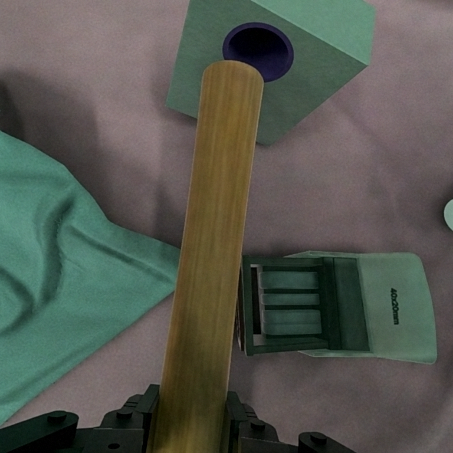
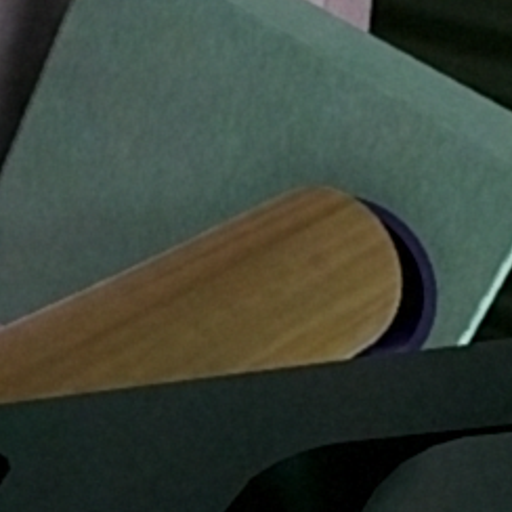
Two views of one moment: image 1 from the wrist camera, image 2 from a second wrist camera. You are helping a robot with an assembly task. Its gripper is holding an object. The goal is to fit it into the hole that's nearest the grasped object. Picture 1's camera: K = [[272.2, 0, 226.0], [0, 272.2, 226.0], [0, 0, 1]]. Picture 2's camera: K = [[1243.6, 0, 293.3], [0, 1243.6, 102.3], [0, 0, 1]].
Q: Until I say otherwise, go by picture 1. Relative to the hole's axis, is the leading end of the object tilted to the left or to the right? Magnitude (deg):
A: left, 5 degrees

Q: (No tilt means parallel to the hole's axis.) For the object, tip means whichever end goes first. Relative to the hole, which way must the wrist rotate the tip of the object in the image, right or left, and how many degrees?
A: Right, 5 degrees

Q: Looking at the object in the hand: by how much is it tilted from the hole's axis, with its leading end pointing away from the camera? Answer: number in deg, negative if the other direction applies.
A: -10

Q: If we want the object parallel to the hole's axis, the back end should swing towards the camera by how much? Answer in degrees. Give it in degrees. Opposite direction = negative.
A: 10

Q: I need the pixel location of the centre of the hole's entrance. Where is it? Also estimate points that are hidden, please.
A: (257, 56)

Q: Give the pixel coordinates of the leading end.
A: (233, 77)

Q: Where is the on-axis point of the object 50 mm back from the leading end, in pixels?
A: (219, 189)

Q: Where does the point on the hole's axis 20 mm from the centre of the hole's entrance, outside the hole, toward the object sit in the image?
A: (249, 94)

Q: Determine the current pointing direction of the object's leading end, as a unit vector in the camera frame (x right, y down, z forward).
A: [0.13, -0.99, 0.02]

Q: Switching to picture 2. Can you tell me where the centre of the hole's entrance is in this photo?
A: (343, 288)

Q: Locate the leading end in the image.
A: (329, 266)

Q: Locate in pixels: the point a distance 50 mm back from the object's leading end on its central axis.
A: (131, 381)

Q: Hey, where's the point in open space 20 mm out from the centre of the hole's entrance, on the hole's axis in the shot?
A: (304, 325)

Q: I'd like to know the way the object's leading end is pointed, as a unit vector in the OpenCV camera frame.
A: [0.52, -0.18, 0.84]

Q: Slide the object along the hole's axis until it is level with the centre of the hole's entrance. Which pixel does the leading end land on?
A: (356, 243)

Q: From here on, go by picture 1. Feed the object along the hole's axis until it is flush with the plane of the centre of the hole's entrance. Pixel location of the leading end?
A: (239, 50)

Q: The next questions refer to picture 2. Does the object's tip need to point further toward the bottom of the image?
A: Yes

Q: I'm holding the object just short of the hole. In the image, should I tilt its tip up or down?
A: Down
